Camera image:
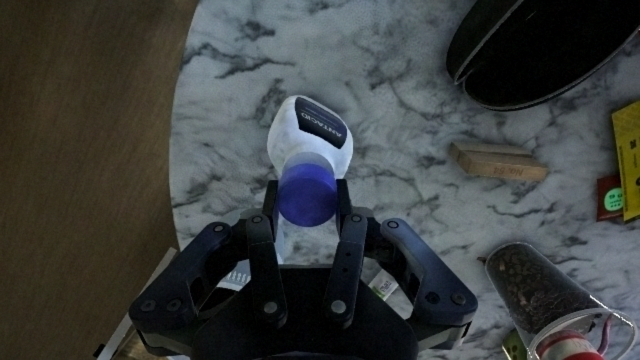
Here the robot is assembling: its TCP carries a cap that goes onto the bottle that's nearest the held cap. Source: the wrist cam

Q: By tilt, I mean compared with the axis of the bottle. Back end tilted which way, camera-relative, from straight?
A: Away from the camera.
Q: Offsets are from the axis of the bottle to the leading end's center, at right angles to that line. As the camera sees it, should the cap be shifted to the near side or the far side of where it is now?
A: the near side
